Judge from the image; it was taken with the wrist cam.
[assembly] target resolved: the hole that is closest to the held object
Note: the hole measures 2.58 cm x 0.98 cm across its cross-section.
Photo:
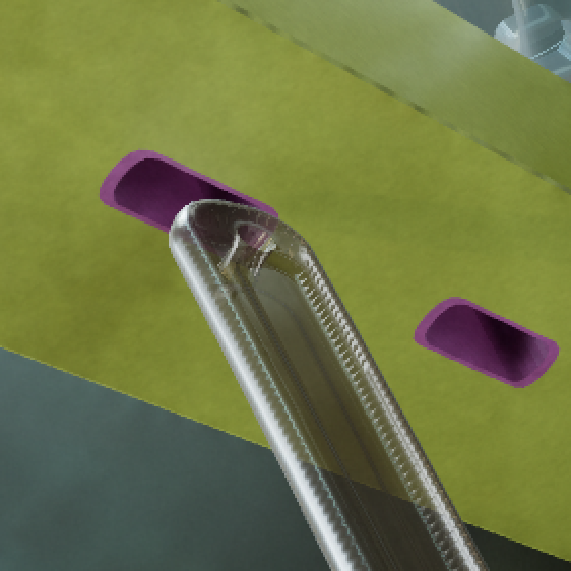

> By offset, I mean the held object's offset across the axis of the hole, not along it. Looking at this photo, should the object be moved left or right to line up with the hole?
It should be moved left.
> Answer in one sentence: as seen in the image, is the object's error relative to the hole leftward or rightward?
Its error is rightward.
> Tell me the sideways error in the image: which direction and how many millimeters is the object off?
Right, 4 mm
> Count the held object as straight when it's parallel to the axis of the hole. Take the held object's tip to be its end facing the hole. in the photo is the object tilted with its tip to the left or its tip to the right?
left
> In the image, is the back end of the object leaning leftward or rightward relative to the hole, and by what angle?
Rightward, 4°
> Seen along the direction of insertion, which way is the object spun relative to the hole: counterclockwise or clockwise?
It's spun counterclockwise.
